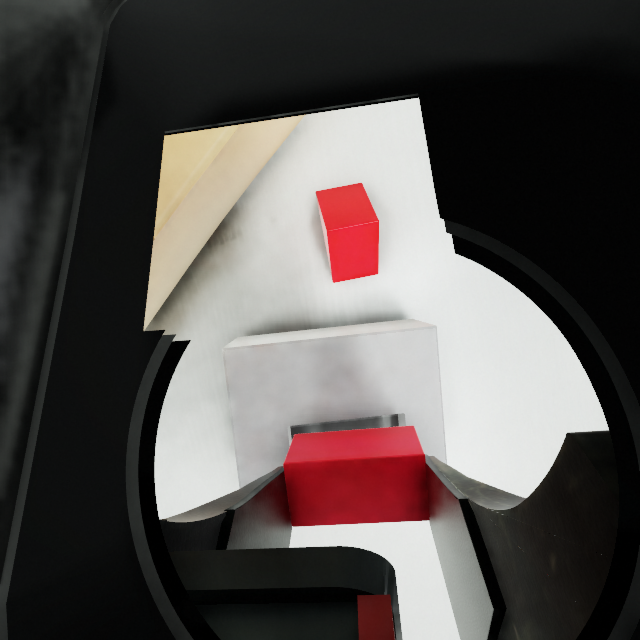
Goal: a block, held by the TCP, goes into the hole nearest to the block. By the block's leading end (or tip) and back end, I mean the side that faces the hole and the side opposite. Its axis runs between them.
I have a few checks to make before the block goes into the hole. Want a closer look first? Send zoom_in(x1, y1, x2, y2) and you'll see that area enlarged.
zoom_in(220, 350, 430, 560)
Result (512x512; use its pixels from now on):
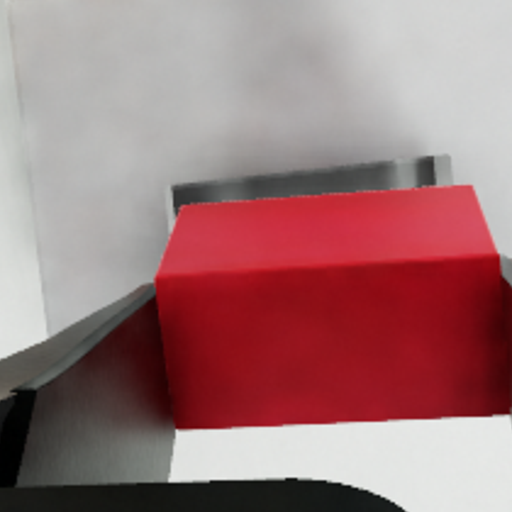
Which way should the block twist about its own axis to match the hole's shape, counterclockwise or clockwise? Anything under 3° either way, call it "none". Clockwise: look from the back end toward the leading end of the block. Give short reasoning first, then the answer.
Across its leading end, its midline runs from (189, 271) to (479, 252)
Matched to the hole, that would run from (188, 269) to (480, 254)
So it's rolled about 1° counterclockwise
So: none
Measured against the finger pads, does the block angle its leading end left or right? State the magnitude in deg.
0°
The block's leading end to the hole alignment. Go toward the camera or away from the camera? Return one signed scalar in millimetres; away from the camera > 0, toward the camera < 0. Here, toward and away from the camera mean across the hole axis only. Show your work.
Leading end at (332, 261), hole at (315, 242)
Gap along the axis ≈ 12.1 mm
Pushed straight in, it lands at (323, 232)
Its miss has a component of 7.2 px toward the camera
Scale that way ≈ 5.22 px/mm
Offset = 7.2 / 5.22 = 1.4 mm
So: 1.4
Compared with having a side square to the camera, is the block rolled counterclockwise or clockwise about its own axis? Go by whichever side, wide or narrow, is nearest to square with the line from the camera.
counterclockwise
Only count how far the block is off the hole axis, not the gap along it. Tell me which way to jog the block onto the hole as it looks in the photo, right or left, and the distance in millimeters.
Left, 2.0 millimeters
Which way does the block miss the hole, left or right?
right
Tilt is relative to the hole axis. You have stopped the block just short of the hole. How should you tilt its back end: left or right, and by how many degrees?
Right, 8°
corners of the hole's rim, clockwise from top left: (164, 185), (450, 153), (463, 298), (180, 331)
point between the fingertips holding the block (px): (327, 257)
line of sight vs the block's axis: 27°
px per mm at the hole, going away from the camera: 5.2
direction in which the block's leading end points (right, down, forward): [0.09, -0.13, 0.99]
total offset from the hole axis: 2.4 mm
